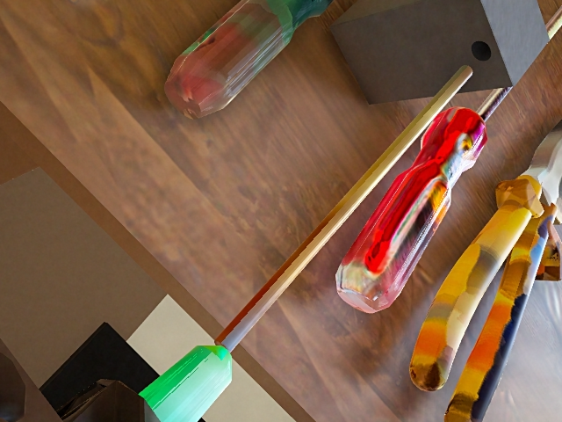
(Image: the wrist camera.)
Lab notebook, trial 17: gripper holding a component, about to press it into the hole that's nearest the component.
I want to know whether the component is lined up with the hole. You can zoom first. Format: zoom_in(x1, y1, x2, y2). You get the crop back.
zoom_in(410, 20, 510, 120)
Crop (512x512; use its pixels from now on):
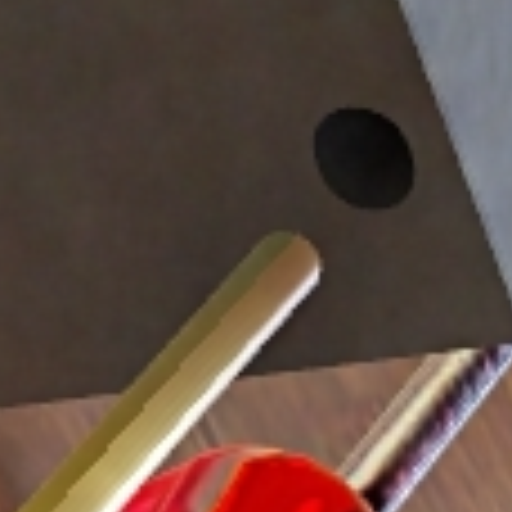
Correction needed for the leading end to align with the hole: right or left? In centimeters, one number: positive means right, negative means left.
-0.05
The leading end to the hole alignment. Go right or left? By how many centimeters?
left, 0.05 cm
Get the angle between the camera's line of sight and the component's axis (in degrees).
35.4°
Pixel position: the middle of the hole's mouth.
(363, 159)
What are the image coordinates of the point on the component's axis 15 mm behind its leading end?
(185, 364)
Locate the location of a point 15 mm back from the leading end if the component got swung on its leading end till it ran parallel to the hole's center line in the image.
(181, 391)
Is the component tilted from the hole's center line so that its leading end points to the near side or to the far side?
far side
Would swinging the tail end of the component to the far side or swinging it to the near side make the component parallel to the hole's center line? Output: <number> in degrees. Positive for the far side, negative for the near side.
7.2
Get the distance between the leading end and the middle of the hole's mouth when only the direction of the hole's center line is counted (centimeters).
1.12 cm
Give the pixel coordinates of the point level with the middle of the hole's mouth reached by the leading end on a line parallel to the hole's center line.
(367, 167)
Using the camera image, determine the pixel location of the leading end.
(290, 260)
